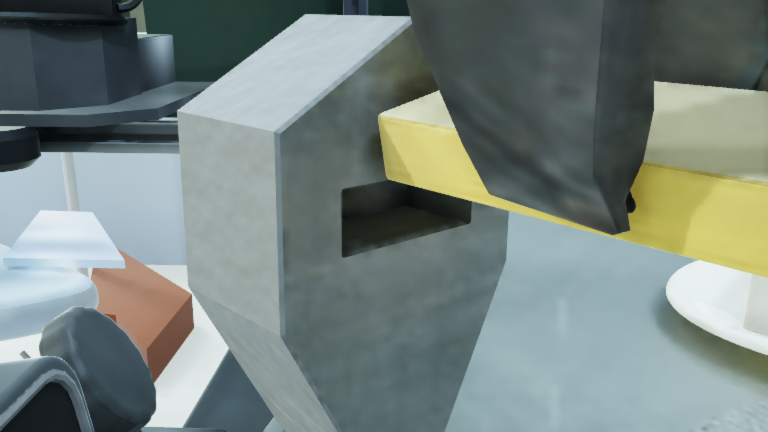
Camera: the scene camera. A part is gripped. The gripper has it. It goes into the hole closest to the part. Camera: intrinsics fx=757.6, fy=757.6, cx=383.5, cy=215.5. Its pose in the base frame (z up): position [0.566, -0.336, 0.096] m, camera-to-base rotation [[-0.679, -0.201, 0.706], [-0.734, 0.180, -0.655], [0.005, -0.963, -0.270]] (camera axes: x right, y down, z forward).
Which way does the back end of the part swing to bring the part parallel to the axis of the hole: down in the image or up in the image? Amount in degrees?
Up, 1°

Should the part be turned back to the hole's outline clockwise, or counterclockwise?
clockwise

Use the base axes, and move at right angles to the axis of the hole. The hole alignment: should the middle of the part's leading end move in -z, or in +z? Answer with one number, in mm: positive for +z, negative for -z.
-14

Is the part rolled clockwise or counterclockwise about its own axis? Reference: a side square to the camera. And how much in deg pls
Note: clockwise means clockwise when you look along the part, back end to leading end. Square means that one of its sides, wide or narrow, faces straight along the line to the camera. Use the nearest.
Counterclockwise, 23°

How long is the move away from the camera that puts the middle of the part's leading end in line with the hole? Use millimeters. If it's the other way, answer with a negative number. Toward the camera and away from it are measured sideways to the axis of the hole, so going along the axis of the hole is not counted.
0

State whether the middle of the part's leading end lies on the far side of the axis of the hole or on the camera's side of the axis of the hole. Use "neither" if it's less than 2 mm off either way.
neither

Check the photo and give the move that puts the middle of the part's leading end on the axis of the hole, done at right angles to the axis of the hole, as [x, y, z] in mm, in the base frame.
[0.0, 4.3, -14.2]

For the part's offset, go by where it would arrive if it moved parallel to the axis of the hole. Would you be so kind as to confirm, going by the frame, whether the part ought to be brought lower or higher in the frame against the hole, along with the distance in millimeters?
Lower, 15 mm

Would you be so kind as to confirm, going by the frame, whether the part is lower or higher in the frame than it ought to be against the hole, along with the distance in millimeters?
Higher, 15 mm

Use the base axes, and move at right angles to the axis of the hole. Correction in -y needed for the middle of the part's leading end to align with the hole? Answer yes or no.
No

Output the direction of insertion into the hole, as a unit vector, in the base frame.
[1.00, 0.00, 0.00]

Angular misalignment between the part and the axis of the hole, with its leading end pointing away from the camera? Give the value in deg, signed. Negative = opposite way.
0

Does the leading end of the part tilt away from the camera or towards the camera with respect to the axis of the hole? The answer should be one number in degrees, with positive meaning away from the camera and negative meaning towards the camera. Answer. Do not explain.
0
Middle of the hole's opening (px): [411, 207]
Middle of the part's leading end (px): [443, 119]
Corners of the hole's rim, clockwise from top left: [341, 189], [473, 163], [470, 223], [341, 258]
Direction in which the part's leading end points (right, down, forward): [-0.68, -0.21, 0.71]
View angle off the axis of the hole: 47°
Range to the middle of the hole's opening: 12.3 cm
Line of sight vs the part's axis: 48°
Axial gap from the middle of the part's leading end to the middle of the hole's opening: 2 mm
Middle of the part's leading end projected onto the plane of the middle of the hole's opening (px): [432, 117]
